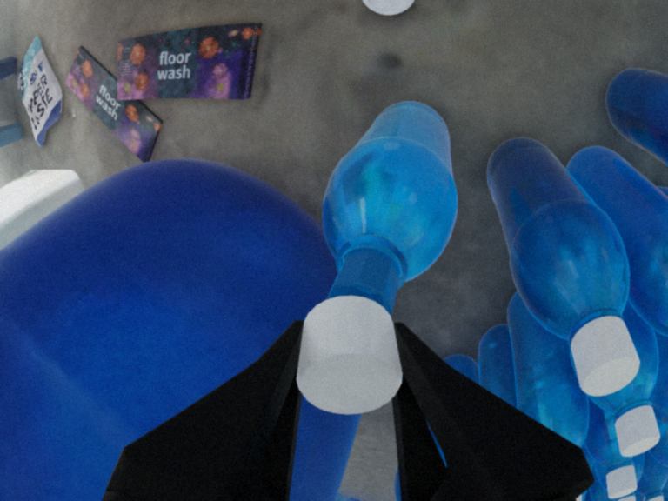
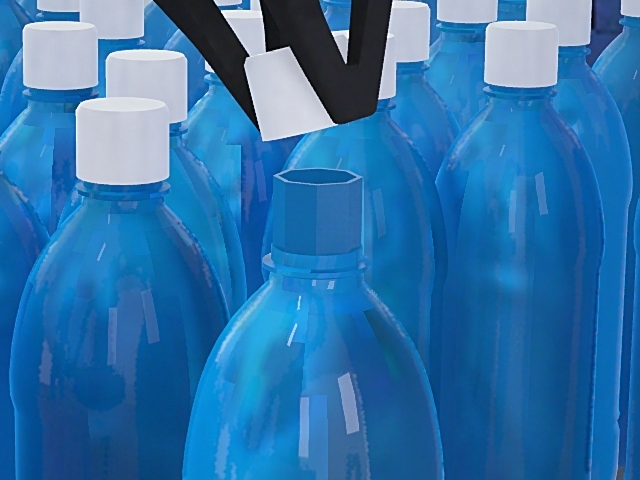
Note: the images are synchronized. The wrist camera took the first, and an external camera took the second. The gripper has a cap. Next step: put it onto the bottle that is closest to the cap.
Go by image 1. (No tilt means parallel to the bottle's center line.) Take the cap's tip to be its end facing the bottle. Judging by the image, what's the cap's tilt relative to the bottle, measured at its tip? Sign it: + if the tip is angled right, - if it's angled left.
-14°

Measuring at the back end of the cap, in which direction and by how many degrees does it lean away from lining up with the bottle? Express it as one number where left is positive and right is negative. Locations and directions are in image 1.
-14°

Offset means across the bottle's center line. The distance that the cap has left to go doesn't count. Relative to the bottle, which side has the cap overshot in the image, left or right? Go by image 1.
Left

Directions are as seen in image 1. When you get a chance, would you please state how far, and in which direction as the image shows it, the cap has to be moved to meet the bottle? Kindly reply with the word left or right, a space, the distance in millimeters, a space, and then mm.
right 0.6 mm

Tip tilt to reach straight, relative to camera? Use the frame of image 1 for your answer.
9° toward the camera.

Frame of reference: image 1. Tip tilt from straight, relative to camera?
9° away from the camera.

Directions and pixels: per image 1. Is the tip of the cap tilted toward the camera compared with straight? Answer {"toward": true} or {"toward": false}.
{"toward": false}

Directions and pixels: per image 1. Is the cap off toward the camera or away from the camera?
toward the camera
